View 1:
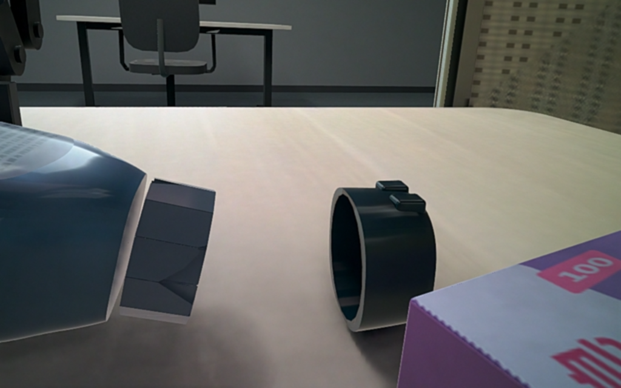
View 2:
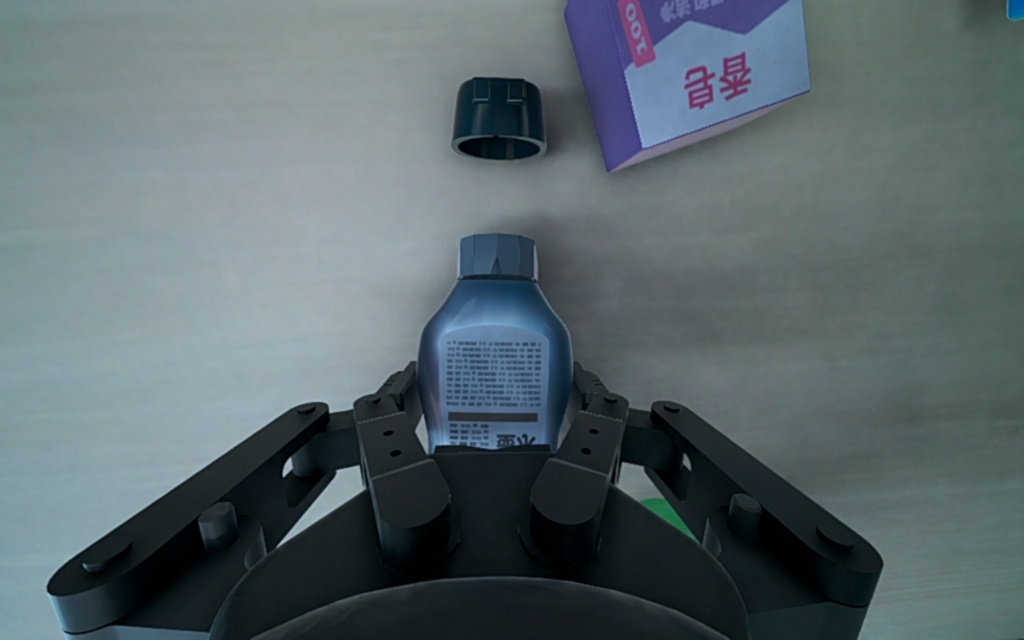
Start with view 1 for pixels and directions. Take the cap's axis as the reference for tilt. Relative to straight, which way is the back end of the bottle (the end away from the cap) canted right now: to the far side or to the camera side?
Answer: Camera side
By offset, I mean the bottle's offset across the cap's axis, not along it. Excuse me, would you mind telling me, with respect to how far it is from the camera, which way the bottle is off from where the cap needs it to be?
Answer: Too near the camera
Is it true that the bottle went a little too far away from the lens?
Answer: No
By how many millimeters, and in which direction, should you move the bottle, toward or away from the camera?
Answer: 1.0 mm away from the camera
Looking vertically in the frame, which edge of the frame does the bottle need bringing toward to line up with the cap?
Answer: The bottom edge
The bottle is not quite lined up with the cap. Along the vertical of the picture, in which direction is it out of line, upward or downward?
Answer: Upward
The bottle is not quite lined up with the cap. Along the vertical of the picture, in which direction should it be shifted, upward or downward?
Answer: Downward
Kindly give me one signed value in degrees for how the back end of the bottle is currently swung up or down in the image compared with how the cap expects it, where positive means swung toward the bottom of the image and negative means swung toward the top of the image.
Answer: -14°
